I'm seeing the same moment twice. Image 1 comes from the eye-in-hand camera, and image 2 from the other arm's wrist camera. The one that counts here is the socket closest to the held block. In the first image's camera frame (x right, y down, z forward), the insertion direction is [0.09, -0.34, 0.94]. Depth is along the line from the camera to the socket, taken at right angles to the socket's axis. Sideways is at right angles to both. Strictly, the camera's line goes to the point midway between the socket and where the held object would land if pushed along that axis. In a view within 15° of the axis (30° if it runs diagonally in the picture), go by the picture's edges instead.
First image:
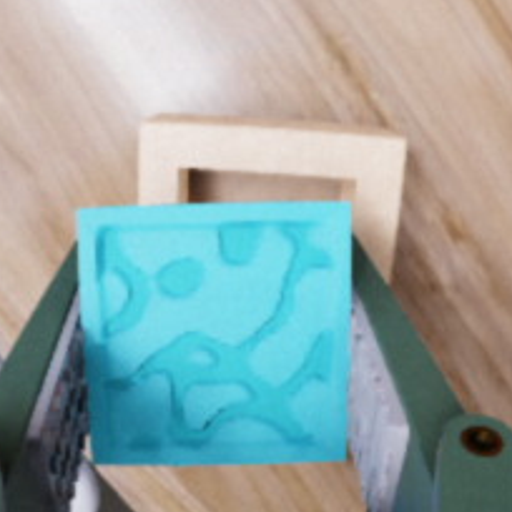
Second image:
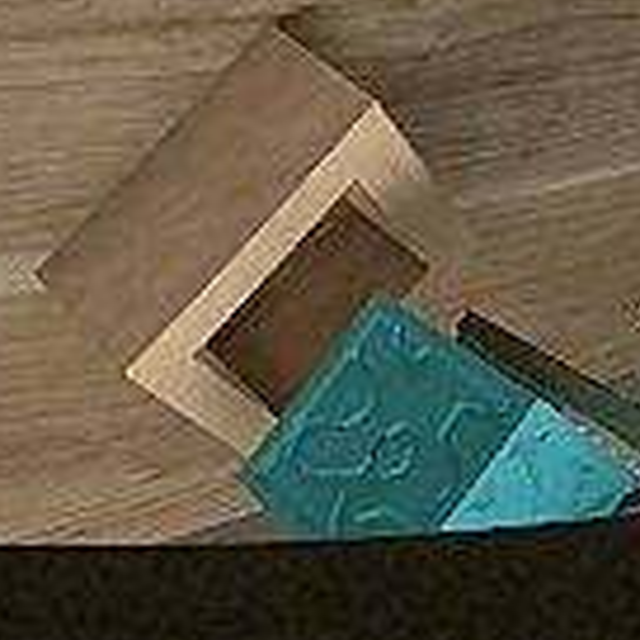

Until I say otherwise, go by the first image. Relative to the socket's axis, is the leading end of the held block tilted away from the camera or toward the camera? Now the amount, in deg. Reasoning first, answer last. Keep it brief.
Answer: Leading end at x=216, y=298
50 mm back along its center line: x=216, y=340
If it were straight, that would be at x=198, y=391
The difference has a component of 49.7 px toward the camera
At about 4.75 px/mm, that's 49.7 / 4.75 = 10.5 mm
Its back end leans asin(10.5 / 50) = 12° that way, so its leading end points away from the camera
Answer: Away, 12°
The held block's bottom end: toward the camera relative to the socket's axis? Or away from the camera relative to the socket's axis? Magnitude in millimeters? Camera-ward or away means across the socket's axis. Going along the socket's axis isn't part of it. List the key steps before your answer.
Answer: The first image: leading end at x=216, y=298, socket at x=261, y=258
The second image: leading end at x=368, y=423, socket at x=320, y=309
Let g be the gap along the axis, d the offset away from the first image's camera, and s the offset to the right in the first image
s ≈ -11.8 mm
In the first image it looks 10.3 mm out along the axis: 0.29 g + 0.95 d + 0.1 s = 10.3
In the second image it looks 25.5 mm out along the axis: 0.86 g + 0.52 d + 0.02 s = 25.5
Solving: g = 27.7 mm, d = 3.6 mm
Answer: Away, 3.6 mm
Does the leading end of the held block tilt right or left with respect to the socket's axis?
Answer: Left
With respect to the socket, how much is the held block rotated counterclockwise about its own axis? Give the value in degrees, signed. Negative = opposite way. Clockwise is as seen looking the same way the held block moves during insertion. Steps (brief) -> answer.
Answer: Across its leading end, its midline runs from x=121, y=300 to x=310, y=296
Matched to the socket, that would run from x=121, y=293 to x=310, y=303
So it's rolled about 4° counterclockwise
Answer: 4
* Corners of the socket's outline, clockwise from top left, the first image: x=177, y=167, x=356, y=179, x=337, y=343, x=173, y=332
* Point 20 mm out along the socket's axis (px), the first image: x=262, y=280
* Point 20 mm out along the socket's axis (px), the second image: x=376, y=359
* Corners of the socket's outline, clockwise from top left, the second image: x=356, y=177, x=431, y=266, x=286, y=425, x=191, y=356
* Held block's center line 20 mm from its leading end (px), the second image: x=424, y=468
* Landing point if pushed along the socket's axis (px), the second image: x=290, y=352
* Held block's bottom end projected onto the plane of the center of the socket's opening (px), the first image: x=222, y=265
